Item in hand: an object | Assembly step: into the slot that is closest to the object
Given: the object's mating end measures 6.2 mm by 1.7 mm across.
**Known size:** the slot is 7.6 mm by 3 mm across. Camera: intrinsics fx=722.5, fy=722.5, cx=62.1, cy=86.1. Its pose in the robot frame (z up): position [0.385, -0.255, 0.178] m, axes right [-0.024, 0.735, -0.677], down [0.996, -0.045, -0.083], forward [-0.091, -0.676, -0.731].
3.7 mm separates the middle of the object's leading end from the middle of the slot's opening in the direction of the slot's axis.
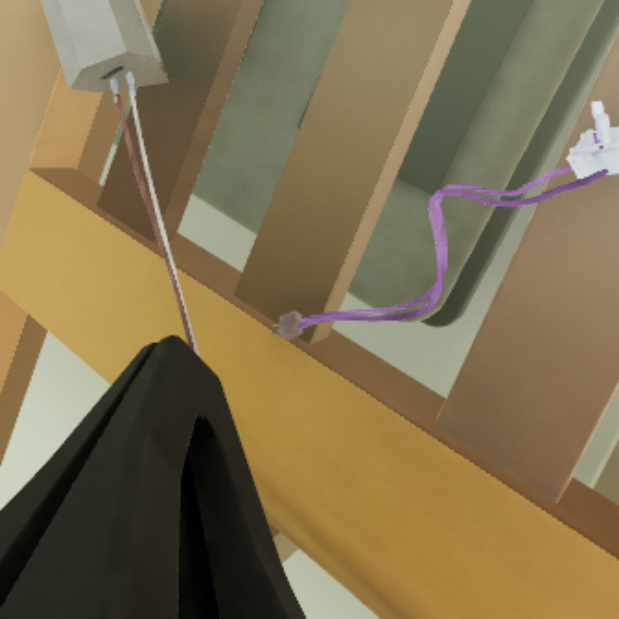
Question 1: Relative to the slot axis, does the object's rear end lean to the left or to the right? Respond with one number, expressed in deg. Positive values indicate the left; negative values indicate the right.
5
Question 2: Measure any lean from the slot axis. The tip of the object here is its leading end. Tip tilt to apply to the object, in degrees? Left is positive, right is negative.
+5°
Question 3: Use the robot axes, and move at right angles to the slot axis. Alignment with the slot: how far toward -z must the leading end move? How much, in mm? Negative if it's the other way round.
4
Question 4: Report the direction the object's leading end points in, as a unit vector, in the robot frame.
[-0.81, -0.49, -0.31]
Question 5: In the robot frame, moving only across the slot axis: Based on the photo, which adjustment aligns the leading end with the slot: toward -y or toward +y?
-y
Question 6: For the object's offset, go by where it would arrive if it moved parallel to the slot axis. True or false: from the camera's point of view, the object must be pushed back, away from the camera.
True
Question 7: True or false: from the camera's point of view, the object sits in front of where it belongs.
True
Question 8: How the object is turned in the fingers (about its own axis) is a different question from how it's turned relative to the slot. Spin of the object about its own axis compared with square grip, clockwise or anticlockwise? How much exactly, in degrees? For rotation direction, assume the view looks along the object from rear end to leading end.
Can't tell exactly from this view: somewhere between 30° clockwise and 6° anticlockwise. A closer look or another angle would help.
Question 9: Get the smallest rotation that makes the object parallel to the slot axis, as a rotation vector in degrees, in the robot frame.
[-7, 17, -6]
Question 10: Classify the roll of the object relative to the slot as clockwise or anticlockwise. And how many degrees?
Hard to tell from this view: probably between 35° clockwise and 1° anticlockwise. A closer look or another angle would help.
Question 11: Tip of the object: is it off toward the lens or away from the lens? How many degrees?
Away from the lens, 19°
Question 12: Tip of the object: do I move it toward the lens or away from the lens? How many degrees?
Toward the lens, 19°
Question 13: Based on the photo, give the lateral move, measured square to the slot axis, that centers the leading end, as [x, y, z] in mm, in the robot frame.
[2.0, -4.4, -3.6]
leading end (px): (120, 76)
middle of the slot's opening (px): (111, 73)
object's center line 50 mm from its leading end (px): (162, 251)
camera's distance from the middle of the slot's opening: 19.5 cm
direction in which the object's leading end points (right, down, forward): [-0.13, -0.76, 0.63]
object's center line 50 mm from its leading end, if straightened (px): (187, 264)
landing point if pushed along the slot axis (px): (116, 63)
